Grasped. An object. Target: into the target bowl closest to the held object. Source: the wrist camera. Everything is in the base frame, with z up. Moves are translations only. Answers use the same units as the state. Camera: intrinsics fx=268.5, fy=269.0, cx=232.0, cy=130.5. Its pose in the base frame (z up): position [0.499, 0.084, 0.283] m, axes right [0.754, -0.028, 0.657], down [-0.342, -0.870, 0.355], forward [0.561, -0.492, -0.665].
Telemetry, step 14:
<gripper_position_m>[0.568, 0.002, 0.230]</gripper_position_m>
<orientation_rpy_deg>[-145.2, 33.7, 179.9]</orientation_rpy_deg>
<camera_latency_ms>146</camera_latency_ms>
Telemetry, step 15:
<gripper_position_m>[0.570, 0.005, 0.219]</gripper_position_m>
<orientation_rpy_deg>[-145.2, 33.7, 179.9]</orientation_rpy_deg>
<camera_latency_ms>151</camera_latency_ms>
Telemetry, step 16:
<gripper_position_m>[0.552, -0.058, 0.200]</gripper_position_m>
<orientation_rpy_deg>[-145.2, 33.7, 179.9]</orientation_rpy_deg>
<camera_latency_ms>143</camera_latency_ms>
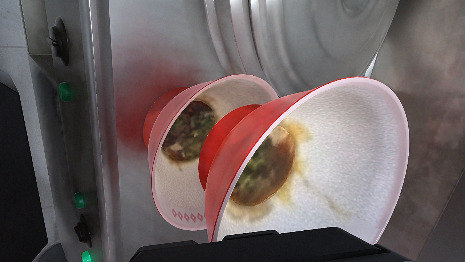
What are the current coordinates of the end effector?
[0.552, -0.058, 0.200]
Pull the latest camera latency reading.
143 ms
